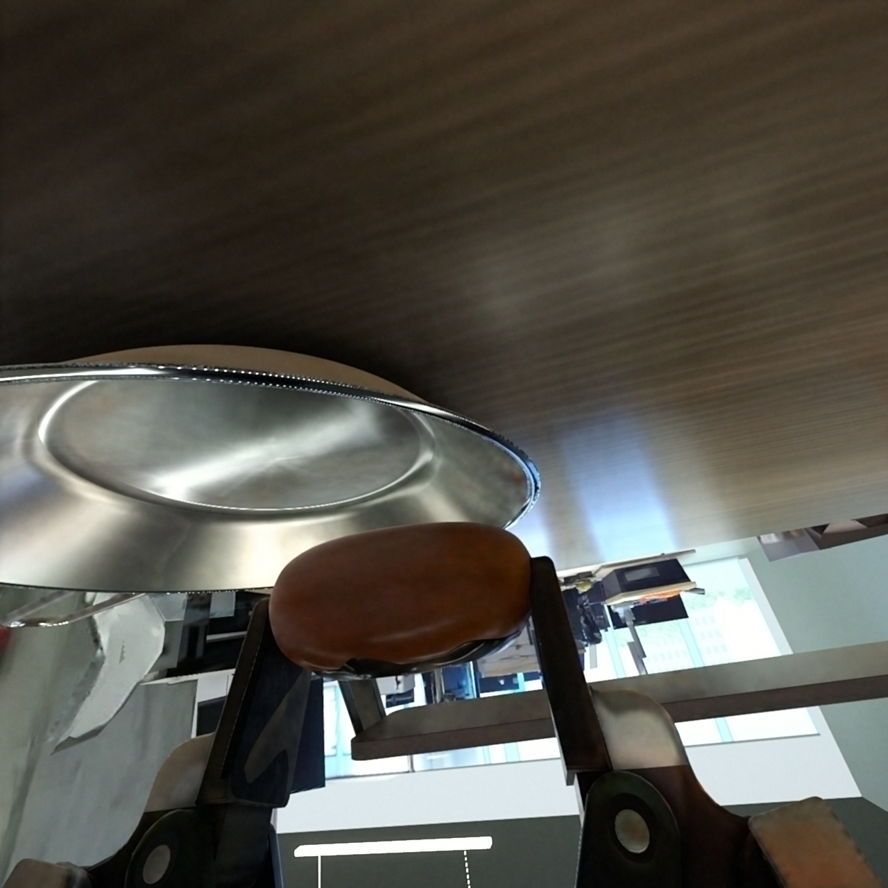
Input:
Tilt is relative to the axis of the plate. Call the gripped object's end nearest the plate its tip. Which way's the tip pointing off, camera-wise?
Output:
Toward the camera.
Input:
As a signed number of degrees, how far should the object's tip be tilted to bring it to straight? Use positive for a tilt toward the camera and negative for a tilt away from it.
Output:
-4°
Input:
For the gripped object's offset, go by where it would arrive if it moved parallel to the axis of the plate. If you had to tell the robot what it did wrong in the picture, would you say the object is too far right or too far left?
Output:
I'd say it's too far right.
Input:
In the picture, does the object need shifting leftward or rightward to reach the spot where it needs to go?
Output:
It needs shifting leftward.
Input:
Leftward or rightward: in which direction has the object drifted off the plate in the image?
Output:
Rightward
